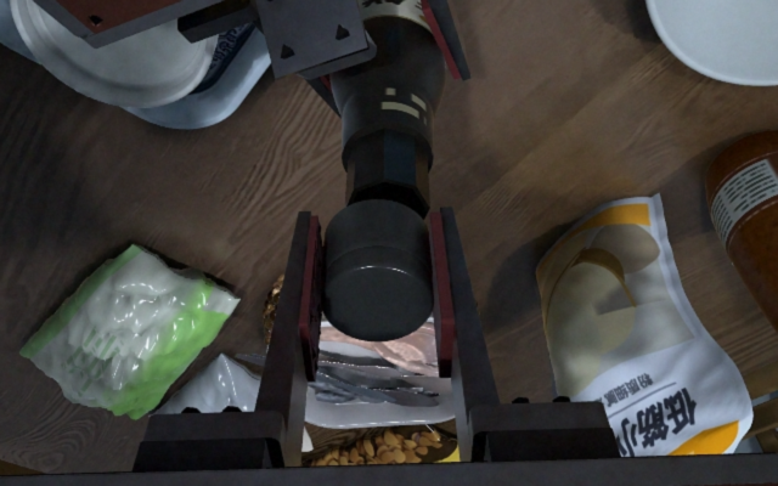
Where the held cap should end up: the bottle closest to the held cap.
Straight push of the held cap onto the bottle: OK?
No. Tilt the held cap's back end 7 degrees away from the viewer, pivoting on its leading end. Shift the held cap 0.0028 m to the right and 0.0030 m toward the viewer. Then guide it straight on.
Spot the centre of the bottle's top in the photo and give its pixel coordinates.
(387, 210)
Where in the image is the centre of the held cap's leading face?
(377, 241)
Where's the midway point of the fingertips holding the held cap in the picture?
(376, 241)
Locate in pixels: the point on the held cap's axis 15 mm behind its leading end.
(377, 276)
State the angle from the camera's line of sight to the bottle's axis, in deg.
44 degrees
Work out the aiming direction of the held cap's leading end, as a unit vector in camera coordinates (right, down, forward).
[-0.02, -0.64, 0.76]
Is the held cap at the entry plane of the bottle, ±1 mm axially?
No
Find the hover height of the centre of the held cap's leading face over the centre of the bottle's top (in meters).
0.0102 m
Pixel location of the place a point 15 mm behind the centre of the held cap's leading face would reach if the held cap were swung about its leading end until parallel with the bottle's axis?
(376, 280)
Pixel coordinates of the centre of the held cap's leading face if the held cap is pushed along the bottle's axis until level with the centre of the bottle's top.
(377, 217)
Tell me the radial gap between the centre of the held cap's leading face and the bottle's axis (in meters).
0.0041 m
